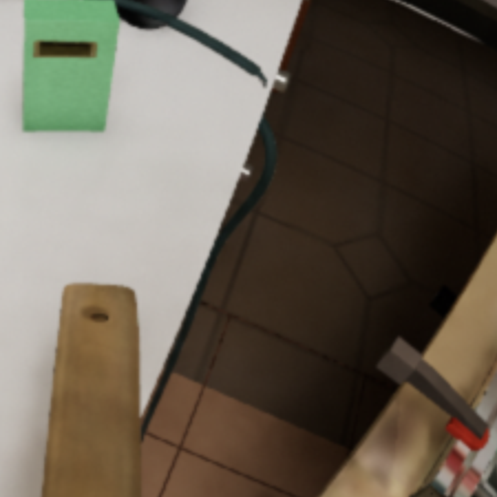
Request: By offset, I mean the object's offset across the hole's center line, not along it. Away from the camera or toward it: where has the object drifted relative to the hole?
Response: Toward it
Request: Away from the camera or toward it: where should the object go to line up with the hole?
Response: Away from it
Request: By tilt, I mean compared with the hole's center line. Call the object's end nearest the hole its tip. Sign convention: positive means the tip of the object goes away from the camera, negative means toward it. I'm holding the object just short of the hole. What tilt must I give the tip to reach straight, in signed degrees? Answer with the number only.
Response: -27
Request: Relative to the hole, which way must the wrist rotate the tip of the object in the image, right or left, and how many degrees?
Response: Left, 4 degrees
